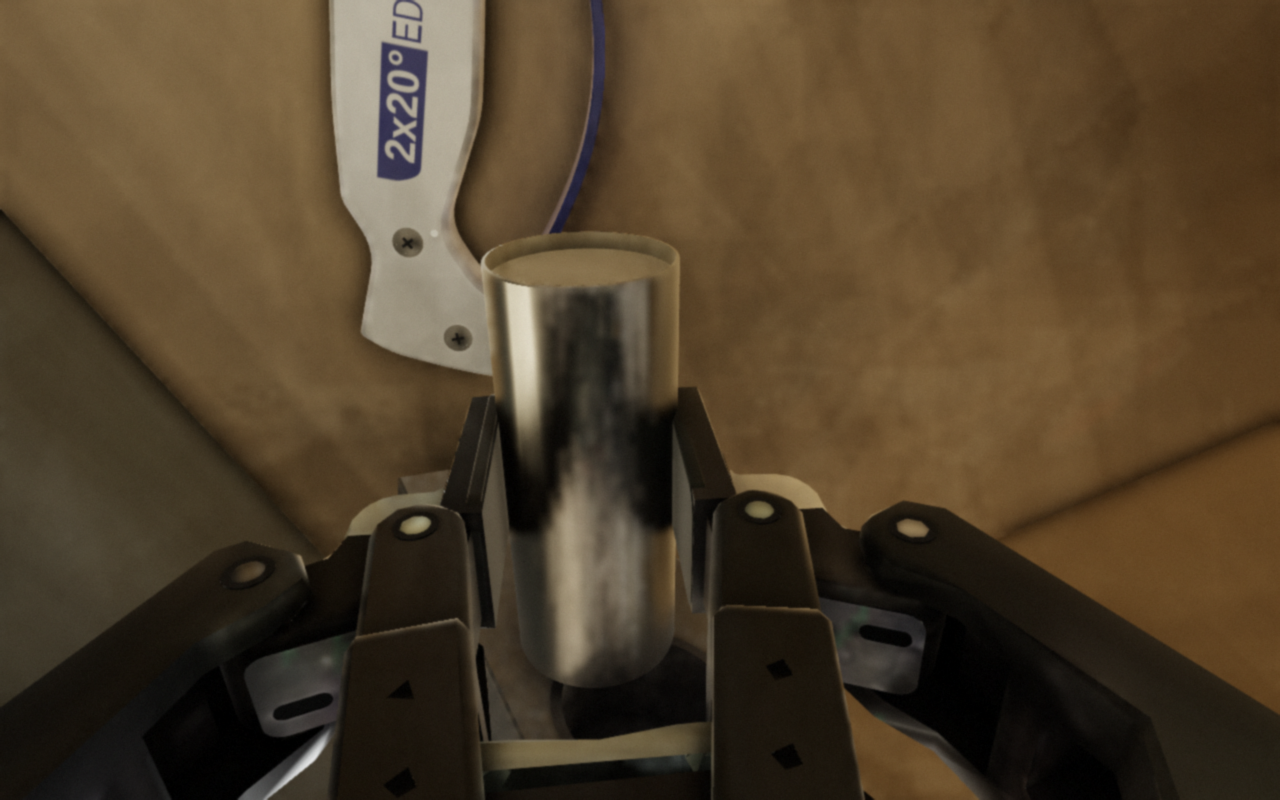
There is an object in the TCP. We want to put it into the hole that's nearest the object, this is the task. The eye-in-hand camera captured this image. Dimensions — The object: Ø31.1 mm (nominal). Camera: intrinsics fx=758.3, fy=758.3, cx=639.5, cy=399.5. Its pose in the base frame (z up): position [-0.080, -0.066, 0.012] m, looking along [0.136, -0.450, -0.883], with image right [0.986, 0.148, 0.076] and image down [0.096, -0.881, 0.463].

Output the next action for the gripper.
Swing the object's rear end 9° to the right, pivoting on its leading end. Shift the object 12.8 mm to the right and 9.2 mm nearer to the camera. Then slide it straight in.
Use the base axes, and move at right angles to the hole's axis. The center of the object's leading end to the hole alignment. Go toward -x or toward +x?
+x
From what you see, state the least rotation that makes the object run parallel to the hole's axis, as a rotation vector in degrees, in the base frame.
[1, 0, -9]
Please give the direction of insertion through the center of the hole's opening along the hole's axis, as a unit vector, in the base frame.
[0.00, -1.00, 0.00]
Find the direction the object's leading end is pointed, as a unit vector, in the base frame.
[0.16, -0.99, 0.02]
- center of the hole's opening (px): (648, 702)
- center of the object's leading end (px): (597, 628)
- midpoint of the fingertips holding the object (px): (589, 439)
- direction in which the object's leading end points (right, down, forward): [0.01, 0.89, 0.45]
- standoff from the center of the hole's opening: 7.5 mm
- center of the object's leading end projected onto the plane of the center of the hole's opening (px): (593, 655)
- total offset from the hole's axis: 15.8 mm
